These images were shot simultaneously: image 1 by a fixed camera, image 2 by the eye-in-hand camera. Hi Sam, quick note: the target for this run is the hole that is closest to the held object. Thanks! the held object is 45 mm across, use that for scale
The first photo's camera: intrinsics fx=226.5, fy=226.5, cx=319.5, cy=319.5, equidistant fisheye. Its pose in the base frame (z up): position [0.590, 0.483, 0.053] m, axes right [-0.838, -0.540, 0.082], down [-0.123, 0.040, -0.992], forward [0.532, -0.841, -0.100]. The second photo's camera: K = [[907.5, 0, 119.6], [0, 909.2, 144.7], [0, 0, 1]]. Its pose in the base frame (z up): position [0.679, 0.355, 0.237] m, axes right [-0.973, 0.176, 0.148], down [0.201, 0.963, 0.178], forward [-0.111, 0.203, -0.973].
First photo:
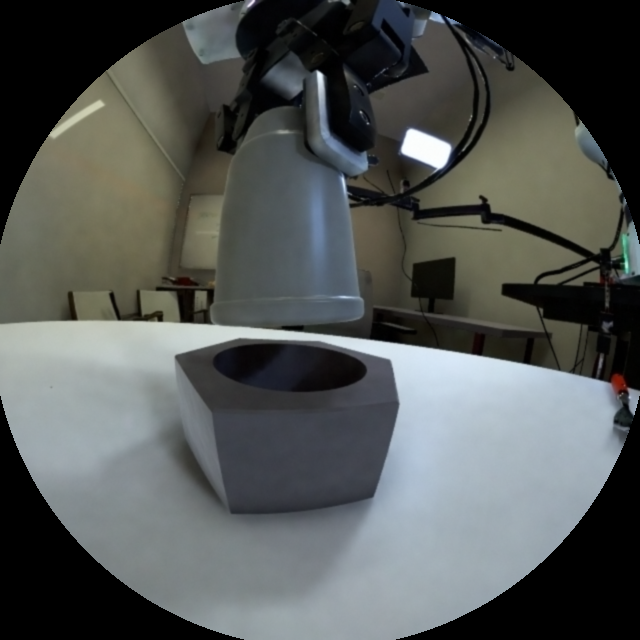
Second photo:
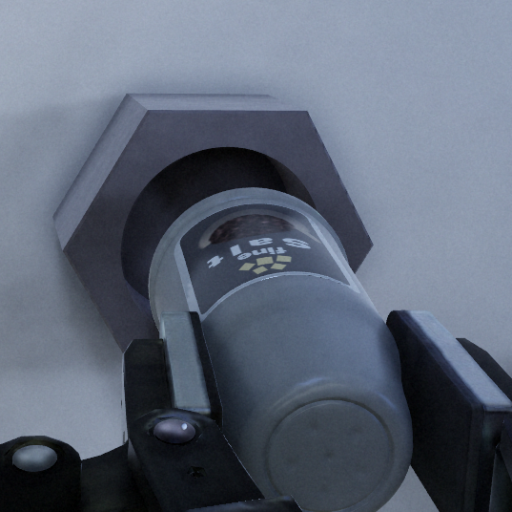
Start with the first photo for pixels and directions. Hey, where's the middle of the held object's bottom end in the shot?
[287, 320]
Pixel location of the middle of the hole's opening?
[290, 360]
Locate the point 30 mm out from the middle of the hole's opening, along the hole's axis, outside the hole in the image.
[296, 266]
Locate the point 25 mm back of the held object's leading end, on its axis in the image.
[285, 238]
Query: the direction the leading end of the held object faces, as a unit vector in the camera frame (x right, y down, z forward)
[0.03, 1.00, 0.06]
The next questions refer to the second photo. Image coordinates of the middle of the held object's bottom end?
[246, 281]
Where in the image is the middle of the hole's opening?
[222, 248]
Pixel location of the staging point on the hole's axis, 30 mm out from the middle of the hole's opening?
[259, 289]
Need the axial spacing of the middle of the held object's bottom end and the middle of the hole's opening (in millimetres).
14
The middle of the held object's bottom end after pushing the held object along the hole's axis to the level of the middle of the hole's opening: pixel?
[230, 262]
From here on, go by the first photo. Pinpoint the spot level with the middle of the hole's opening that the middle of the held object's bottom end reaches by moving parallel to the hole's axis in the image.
[285, 363]
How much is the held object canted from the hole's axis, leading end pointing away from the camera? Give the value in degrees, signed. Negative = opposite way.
-3
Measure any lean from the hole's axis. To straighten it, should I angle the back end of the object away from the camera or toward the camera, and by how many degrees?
Toward the camera, 3 degrees
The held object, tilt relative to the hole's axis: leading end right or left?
Right
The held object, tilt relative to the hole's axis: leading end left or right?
Right
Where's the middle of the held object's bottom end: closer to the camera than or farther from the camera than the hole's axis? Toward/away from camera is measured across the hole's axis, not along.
Closer
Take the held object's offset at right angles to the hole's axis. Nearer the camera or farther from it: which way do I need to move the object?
Farther from it.
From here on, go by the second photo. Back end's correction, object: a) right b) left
a
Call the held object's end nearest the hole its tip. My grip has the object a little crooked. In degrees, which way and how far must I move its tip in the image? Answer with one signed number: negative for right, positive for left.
6°
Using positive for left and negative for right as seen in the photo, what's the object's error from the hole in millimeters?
-2 mm
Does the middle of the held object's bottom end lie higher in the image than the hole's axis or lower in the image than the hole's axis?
Lower
